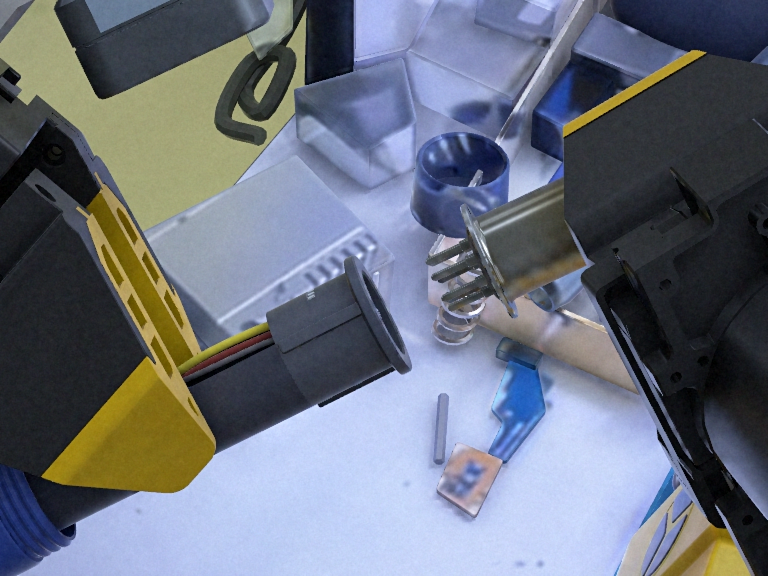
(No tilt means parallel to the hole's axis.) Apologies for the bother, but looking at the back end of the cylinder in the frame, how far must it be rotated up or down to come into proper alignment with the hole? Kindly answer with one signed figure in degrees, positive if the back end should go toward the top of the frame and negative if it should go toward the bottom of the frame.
+2°

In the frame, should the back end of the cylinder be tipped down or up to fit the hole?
up

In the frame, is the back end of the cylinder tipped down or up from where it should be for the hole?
down
